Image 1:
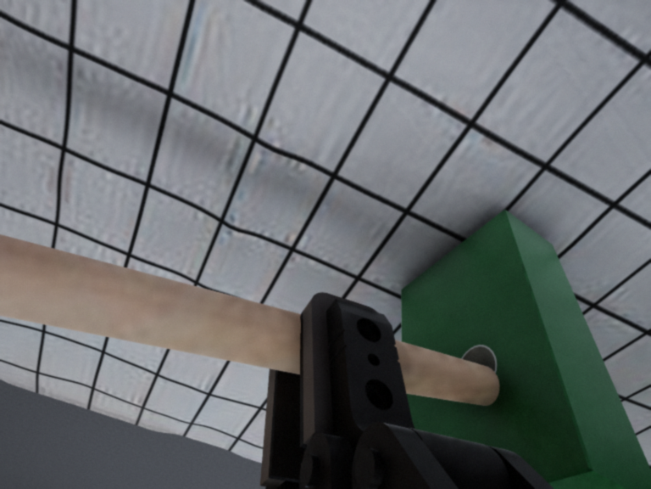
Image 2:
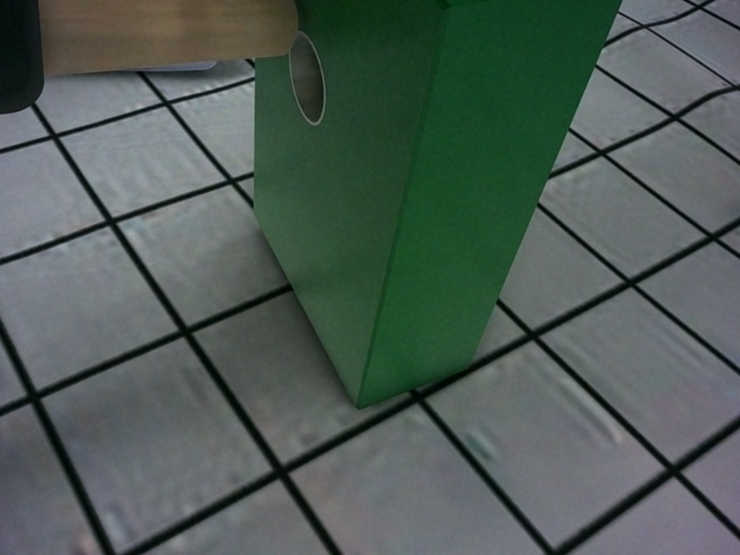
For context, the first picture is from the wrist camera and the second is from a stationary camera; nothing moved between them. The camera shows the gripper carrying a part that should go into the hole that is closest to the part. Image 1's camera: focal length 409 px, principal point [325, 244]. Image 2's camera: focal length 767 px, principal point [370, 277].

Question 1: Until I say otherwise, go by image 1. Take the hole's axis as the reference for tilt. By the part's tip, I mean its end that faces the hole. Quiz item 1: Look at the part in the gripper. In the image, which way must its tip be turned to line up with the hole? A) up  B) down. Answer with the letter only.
B

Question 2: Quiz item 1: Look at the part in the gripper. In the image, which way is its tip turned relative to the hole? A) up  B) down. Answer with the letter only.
A

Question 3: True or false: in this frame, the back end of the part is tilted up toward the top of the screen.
False

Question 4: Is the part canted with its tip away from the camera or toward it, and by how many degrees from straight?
Tip away from the camera, 5°

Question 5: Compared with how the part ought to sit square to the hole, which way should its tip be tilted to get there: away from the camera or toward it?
Toward it

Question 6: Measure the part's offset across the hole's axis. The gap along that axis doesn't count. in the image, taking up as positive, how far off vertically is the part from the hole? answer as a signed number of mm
-3 mm

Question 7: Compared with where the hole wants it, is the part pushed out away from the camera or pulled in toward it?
Pulled in

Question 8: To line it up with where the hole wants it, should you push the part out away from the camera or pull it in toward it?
Push out

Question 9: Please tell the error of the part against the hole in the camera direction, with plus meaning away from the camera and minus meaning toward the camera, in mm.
-11 mm
